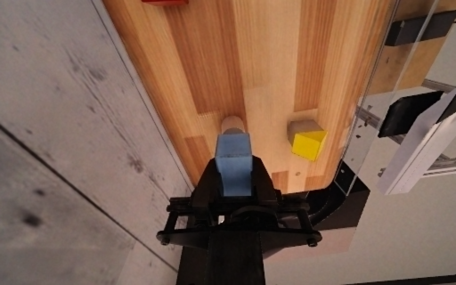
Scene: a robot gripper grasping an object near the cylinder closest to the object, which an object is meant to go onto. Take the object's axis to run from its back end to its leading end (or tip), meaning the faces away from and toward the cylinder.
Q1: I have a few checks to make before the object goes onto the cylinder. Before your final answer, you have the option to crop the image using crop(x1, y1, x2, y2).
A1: crop(180, 120, 280, 220)
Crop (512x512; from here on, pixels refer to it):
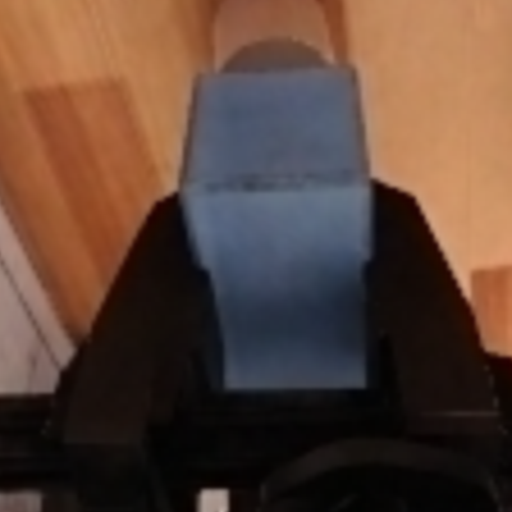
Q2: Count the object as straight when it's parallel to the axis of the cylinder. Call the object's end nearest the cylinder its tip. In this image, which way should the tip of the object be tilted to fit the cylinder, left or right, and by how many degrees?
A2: Left, 4 degrees
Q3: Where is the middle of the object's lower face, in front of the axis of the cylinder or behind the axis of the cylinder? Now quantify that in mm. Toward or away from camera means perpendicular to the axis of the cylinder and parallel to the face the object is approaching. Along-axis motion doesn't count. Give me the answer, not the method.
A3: 0.2 mm in front
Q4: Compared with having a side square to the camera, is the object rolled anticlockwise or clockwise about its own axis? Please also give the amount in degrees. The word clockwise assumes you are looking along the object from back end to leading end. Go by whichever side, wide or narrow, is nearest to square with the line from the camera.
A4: 4 deg anticlockwise
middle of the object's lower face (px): (287, 193)
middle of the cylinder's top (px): (276, 91)
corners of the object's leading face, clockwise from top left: (192, 69), (358, 60), (362, 292), (231, 296)
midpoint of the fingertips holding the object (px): (286, 223)
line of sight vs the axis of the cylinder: 35 deg
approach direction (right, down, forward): [-0.03, -0.59, 0.80]
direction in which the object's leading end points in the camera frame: [0.04, -0.62, 0.78]
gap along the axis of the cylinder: 34.7 mm
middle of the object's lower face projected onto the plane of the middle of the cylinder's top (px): (275, 90)
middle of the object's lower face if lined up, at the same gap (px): (288, 194)
